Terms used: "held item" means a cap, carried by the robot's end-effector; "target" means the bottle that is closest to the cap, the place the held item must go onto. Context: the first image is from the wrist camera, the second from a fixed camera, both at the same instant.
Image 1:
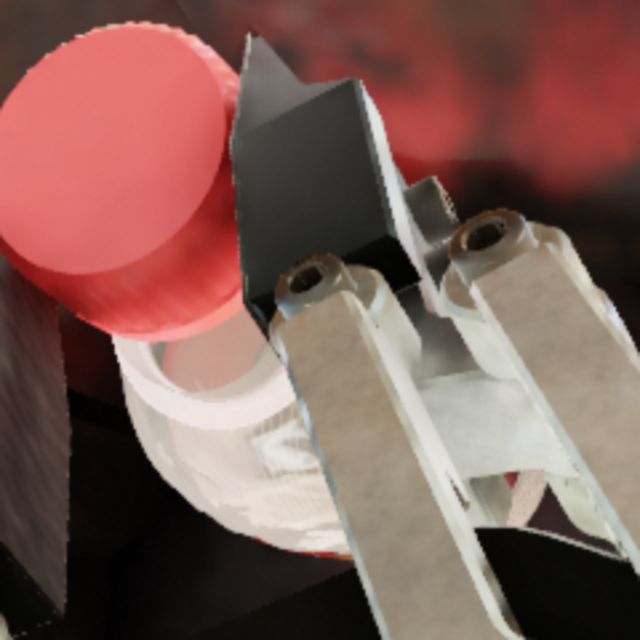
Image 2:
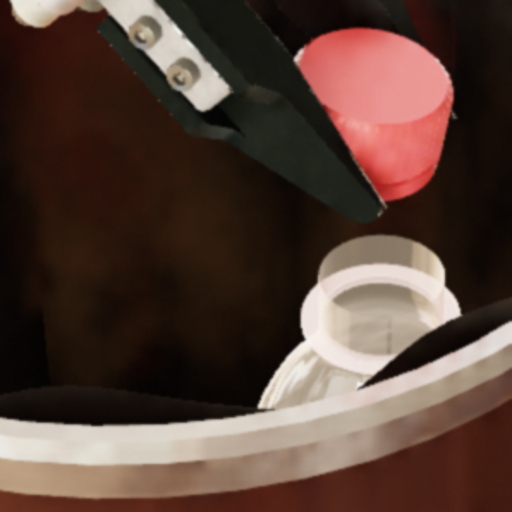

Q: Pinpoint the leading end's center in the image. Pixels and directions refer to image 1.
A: (169, 209)
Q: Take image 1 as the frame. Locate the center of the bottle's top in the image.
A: (217, 312)
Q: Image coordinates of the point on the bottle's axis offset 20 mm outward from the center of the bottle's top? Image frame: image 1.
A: (173, 285)
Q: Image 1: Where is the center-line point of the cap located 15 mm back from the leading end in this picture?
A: (111, 156)
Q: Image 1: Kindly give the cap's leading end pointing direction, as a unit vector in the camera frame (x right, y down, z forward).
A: [0.42, 0.39, 0.82]
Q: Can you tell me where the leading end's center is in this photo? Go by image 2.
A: (357, 147)
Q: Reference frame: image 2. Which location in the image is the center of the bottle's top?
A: (380, 315)
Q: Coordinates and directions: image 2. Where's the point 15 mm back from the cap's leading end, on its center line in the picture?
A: (371, 85)
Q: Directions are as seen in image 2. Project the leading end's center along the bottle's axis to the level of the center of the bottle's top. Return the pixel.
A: (353, 341)
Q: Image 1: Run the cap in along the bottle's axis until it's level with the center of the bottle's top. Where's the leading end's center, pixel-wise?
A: (281, 294)
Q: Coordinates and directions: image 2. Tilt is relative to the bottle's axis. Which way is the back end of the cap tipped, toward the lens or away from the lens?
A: Toward the lens
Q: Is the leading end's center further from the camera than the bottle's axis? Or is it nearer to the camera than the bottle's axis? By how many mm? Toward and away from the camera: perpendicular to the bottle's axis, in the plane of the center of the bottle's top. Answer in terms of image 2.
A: nearer, 7.9 mm
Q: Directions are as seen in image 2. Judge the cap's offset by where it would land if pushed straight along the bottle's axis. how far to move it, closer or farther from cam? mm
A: farther, 7.9 mm
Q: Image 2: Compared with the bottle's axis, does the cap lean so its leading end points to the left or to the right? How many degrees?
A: left, 9 degrees
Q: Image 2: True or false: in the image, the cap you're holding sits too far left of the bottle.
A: True
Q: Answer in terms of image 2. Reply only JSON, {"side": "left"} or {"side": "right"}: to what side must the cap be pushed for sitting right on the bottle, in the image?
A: {"side": "right"}
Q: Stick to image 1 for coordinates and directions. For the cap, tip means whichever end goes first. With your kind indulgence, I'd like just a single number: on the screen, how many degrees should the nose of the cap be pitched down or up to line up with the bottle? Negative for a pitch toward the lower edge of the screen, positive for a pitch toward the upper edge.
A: +8°
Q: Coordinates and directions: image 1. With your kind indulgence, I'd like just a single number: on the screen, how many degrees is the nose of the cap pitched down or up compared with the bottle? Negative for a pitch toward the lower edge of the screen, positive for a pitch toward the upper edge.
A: -8°
